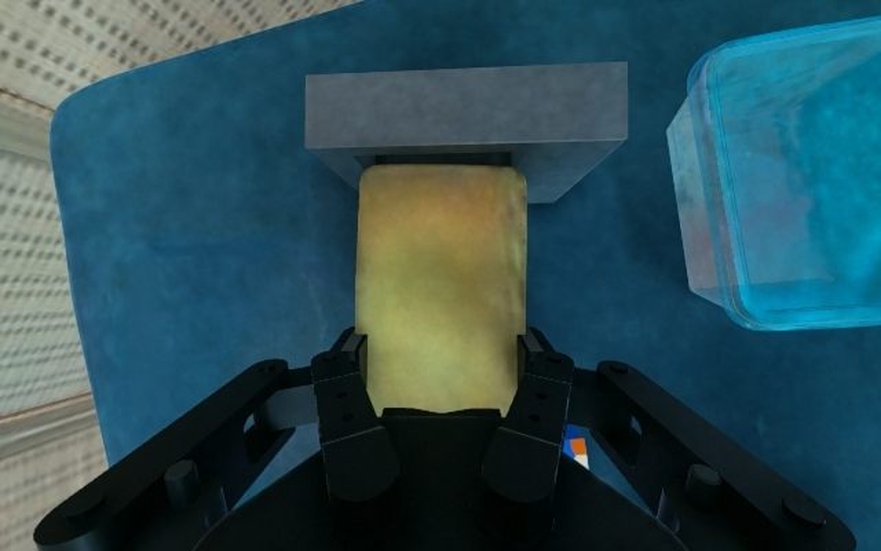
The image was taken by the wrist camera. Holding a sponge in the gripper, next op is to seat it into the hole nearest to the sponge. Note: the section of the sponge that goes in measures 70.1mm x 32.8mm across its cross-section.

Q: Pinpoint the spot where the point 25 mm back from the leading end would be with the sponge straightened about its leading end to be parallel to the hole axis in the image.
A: (441, 231)

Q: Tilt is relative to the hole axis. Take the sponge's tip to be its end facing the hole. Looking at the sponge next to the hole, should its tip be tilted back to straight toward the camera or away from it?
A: Its tip should be tilted back toward the camera.

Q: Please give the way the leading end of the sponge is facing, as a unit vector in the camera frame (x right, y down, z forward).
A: [0.01, -1.00, 0.07]

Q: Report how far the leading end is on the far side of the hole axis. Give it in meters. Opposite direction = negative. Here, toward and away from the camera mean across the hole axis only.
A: -0.0004

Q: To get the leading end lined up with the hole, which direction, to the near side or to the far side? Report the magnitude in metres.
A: 0.0004 m to the far side

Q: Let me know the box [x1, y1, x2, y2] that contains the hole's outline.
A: [351, 151, 525, 181]

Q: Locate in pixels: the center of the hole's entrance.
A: (439, 168)

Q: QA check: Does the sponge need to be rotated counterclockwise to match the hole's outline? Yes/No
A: Yes

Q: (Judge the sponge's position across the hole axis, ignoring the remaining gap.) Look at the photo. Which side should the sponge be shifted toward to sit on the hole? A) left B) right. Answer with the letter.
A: A

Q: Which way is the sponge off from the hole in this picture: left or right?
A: right

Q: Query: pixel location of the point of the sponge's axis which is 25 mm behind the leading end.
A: (441, 230)

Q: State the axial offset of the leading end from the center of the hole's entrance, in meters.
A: 0.0044

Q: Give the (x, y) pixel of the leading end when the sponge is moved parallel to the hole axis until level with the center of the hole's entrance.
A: (441, 167)
